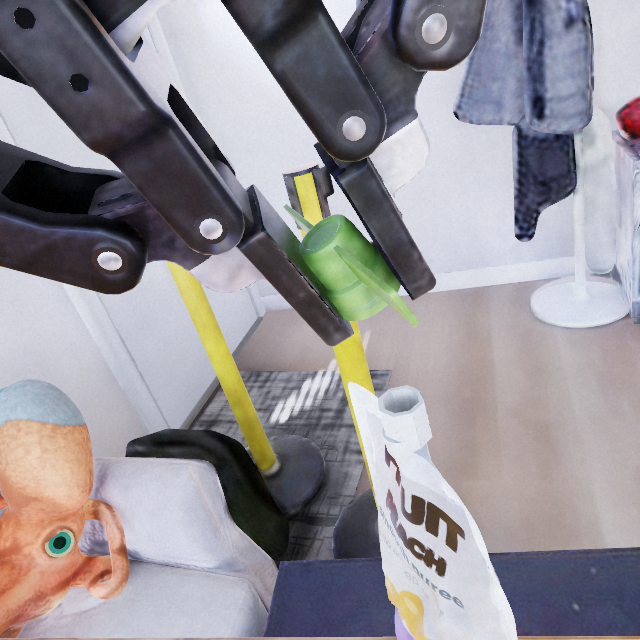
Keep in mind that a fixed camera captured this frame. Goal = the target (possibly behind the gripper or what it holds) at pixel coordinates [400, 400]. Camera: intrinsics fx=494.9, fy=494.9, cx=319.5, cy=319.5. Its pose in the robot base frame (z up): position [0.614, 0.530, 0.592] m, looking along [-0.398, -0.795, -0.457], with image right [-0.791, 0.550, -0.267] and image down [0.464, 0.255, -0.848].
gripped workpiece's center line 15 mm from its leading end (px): [333, 249]
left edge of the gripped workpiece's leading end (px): [339, 311]
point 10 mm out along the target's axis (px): [392, 369]
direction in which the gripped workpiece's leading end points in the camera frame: [0.60, 0.61, 0.52]
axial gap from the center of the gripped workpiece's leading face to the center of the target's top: 30 mm
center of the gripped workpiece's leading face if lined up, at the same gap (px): [375, 299]
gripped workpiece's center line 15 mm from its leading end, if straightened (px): [355, 234]
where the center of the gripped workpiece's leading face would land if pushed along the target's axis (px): [395, 391]

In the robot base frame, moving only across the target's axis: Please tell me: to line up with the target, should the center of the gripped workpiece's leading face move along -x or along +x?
+x

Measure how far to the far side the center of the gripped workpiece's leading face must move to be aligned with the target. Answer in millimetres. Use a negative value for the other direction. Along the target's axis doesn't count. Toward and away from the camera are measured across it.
-4

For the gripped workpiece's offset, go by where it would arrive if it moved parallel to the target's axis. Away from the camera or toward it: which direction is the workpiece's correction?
Toward the camera.

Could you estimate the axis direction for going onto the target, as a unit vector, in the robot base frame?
[0.00, 0.00, -1.00]

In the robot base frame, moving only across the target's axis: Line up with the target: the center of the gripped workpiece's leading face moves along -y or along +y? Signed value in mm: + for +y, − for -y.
4

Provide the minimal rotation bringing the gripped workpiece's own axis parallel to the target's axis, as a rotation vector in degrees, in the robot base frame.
[-4, -24, 0]

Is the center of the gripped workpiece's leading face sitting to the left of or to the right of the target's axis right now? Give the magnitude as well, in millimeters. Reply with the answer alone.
1 mm left

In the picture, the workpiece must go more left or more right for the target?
More right

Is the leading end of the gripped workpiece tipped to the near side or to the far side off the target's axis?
far side

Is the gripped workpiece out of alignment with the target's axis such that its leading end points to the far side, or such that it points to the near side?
far side

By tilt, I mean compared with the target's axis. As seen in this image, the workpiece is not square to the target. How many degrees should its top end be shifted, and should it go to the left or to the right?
21.8 degrees, to the right

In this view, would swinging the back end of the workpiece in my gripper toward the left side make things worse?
Yes
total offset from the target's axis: 4 mm
